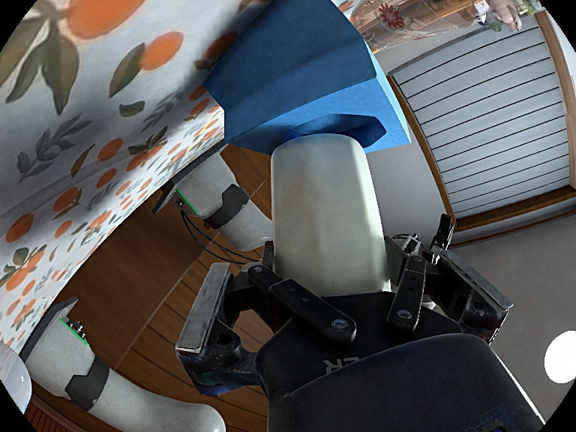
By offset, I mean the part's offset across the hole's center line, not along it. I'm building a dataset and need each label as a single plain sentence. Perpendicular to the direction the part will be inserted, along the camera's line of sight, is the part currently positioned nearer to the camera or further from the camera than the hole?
It is positioned further from the camera.
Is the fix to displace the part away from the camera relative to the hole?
No
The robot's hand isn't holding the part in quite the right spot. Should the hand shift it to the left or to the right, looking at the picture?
It should shift it to the right.
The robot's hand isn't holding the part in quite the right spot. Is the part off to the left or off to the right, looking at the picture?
It's off to the left.
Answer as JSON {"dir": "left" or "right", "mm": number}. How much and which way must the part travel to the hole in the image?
{"dir": "right", "mm": 14.6}
